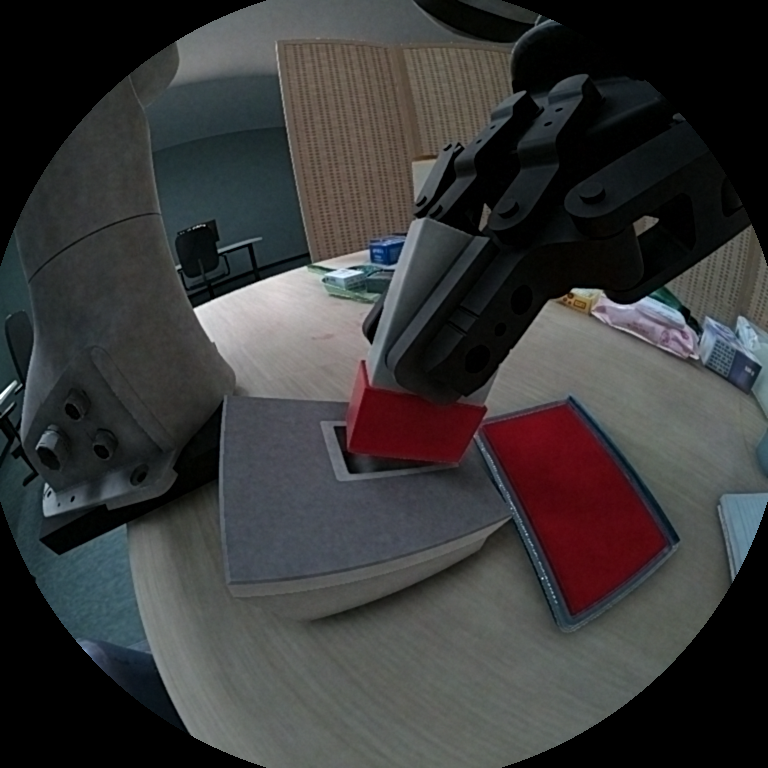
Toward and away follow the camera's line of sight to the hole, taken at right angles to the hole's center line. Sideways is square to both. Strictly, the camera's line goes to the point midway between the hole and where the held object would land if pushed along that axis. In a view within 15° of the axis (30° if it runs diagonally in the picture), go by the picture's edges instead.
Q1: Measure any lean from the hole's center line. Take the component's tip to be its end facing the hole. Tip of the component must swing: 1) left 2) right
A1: 1

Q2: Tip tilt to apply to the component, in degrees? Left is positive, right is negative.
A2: +7°

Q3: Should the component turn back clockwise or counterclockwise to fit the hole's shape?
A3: counterclockwise

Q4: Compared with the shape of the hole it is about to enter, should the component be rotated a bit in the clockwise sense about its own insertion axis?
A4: No

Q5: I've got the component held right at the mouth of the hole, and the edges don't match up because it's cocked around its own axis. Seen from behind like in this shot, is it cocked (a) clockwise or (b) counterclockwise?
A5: a

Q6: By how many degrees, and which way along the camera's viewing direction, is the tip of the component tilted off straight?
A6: 4° toward the camera

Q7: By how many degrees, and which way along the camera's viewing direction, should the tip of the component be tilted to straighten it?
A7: 4° away from the camera

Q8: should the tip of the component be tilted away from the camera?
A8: yes

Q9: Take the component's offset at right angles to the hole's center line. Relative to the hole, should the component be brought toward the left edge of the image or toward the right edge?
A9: It should be brought toward the left edge.

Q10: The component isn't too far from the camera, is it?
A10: No, it isn't.

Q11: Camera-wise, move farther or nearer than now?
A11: Farther

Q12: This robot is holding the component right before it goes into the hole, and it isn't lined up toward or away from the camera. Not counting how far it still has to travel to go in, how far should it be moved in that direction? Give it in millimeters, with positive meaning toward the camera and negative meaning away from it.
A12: -1.2 mm
